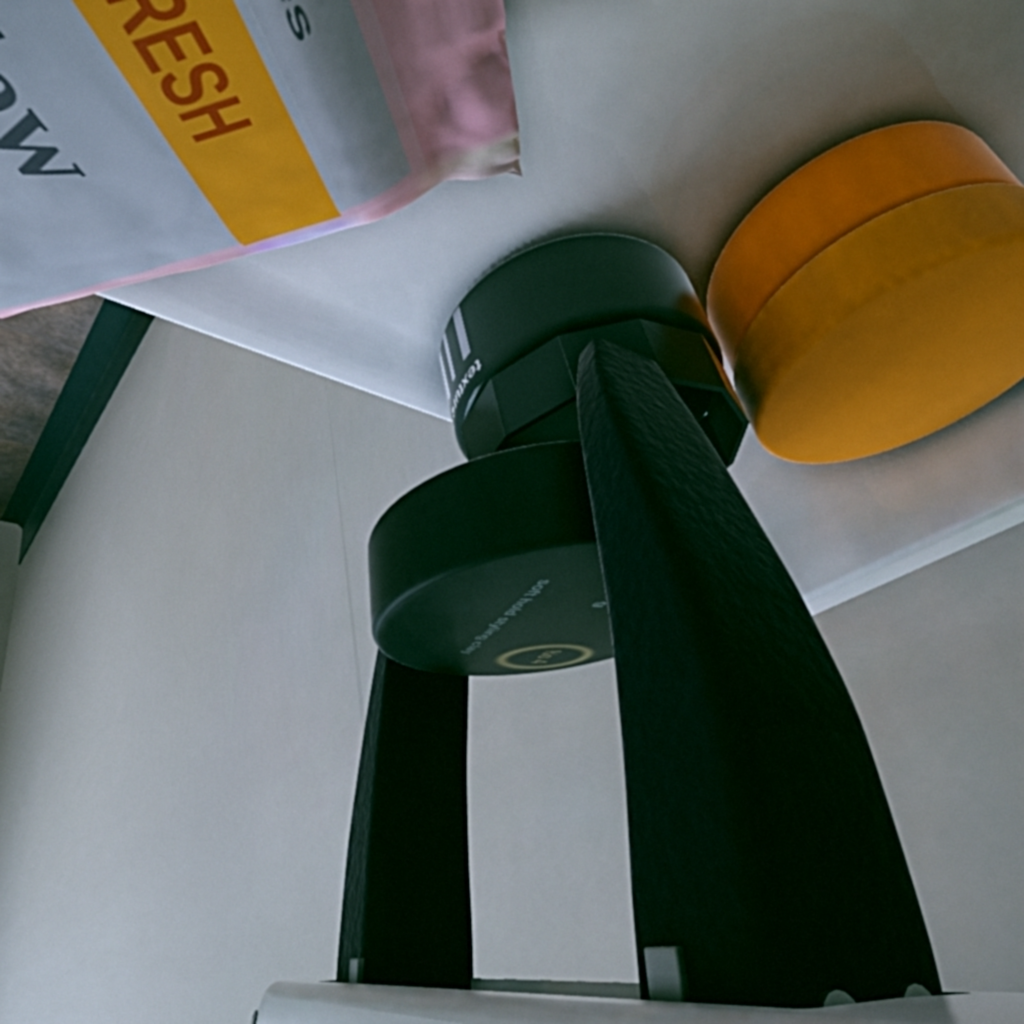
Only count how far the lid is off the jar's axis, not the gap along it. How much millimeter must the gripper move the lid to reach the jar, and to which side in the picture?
19 mm to the right
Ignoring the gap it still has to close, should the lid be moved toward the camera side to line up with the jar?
No
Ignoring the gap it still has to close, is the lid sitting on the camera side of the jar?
Yes
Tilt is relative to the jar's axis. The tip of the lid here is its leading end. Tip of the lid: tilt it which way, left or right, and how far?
4° to the left
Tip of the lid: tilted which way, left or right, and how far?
4° to the right
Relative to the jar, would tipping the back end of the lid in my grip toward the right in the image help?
Yes
